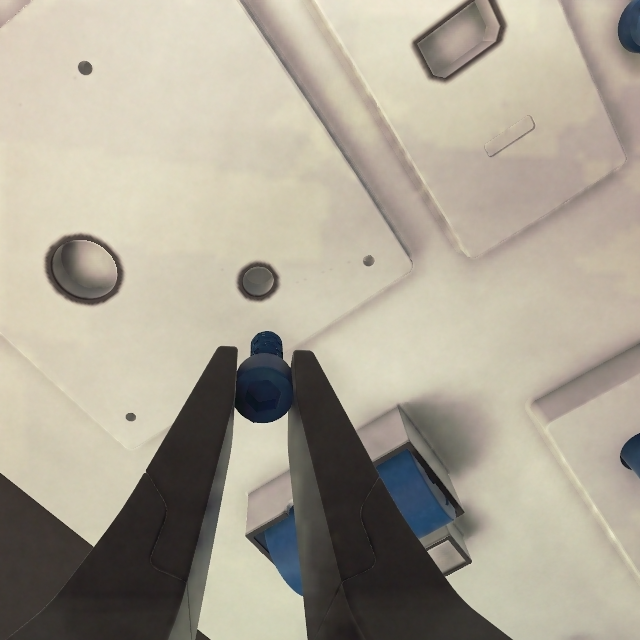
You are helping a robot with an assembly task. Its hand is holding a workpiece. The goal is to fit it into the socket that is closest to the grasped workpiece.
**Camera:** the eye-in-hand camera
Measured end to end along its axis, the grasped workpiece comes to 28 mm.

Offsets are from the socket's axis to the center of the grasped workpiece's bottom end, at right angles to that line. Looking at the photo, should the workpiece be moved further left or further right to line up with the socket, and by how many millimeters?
Further left, 3.4 mm

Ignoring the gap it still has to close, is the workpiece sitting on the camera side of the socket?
No

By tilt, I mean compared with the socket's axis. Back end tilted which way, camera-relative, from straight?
Toward the camera.

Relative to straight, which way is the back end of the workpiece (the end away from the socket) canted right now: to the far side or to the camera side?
Camera side
